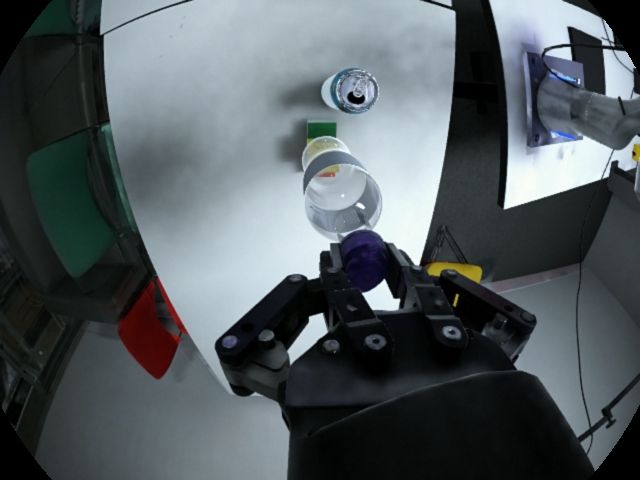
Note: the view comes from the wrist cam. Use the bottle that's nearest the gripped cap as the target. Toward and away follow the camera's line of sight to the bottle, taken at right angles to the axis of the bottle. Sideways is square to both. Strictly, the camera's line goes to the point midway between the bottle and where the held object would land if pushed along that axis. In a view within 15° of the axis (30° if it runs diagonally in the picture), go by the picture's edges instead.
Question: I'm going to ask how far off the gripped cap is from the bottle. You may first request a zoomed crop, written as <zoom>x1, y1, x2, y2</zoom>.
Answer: <zoom>320, 190, 420, 290</zoom>
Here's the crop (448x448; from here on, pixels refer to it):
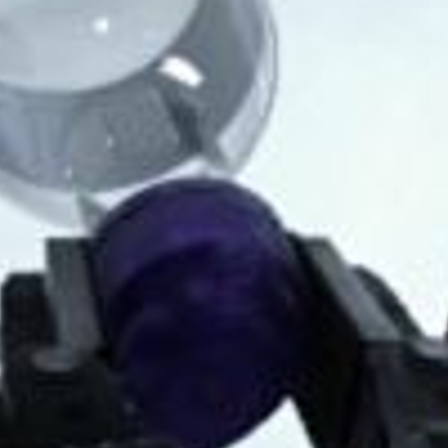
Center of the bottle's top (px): (160, 213)
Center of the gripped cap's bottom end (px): (186, 268)
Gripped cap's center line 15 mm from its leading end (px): (202, 330)
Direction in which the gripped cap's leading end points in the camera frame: [-0.01, -0.55, 0.84]
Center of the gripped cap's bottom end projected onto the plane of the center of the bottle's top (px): (166, 213)
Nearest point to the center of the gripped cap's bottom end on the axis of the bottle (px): (180, 268)
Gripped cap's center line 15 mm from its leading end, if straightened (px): (208, 330)
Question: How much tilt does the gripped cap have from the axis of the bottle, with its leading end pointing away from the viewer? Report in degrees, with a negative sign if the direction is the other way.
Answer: 1
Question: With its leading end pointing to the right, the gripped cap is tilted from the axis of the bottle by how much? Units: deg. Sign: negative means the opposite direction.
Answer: 3
